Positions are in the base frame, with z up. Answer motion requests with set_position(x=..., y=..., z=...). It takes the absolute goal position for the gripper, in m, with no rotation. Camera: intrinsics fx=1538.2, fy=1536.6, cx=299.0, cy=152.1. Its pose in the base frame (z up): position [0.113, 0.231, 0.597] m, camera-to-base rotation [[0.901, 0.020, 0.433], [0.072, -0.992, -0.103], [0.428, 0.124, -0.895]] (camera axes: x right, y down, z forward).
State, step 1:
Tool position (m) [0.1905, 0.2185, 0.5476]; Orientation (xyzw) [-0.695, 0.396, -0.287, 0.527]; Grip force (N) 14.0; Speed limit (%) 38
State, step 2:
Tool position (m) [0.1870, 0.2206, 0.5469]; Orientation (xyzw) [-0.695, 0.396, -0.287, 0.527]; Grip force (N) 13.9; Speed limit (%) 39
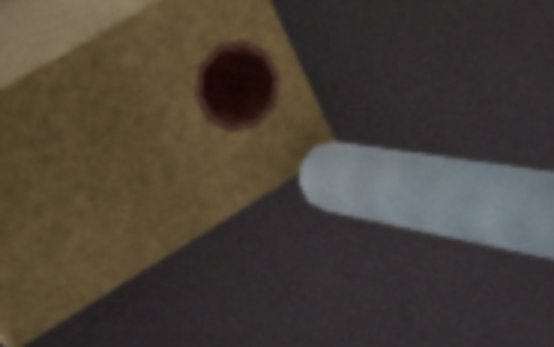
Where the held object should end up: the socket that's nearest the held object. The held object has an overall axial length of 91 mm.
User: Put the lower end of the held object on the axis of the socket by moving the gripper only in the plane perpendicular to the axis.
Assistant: set_position(x=0.1780, y=0.2285, z=0.5469)
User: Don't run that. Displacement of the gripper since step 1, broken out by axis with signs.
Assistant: [-0.0035, 0.0021, -0.0007]
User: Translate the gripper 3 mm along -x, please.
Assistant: set_position(x=0.1840, y=0.2206, z=0.5469)
